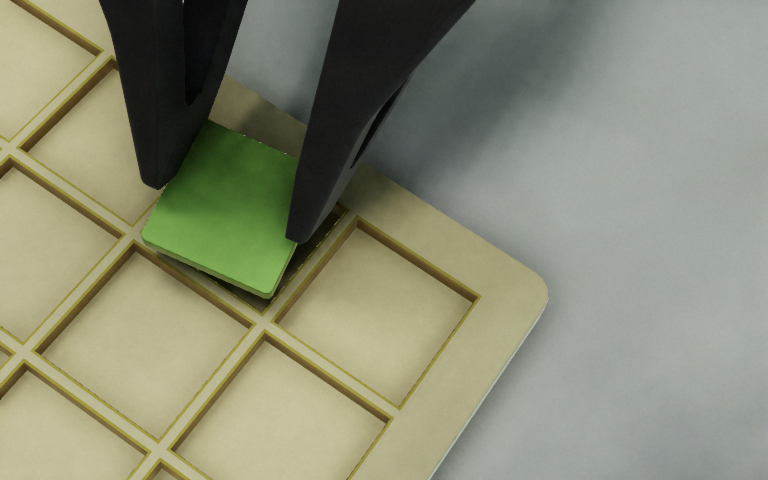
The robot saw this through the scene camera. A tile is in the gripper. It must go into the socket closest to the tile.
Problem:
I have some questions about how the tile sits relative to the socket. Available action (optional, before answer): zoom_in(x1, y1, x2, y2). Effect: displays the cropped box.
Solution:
zoom_in(90, 120, 450, 480)
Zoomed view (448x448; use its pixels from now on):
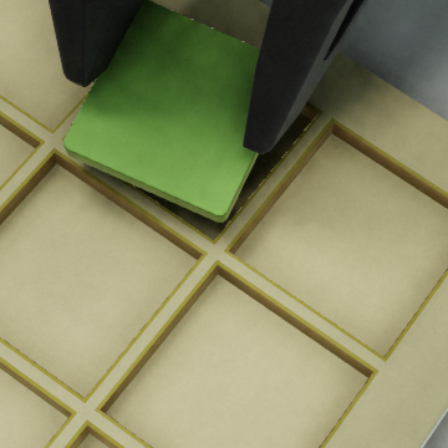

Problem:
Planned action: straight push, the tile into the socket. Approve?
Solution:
Not yet. Tilt the tile's upper end 10° to the far side, pivoting on its leading end. Turn it 12° clockwise, as seen from its upper end. Shift the tile 0.0018 m right and 0.0012 m to the far side. Then push it straight in.

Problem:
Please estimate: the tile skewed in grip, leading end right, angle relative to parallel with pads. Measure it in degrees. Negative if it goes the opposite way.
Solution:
-4
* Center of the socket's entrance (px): (194, 125)
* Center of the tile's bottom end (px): (181, 113)
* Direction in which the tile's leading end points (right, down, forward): [-0.09, 0.29, 0.95]
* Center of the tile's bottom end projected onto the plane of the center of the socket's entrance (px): (182, 133)
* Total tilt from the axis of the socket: 10°
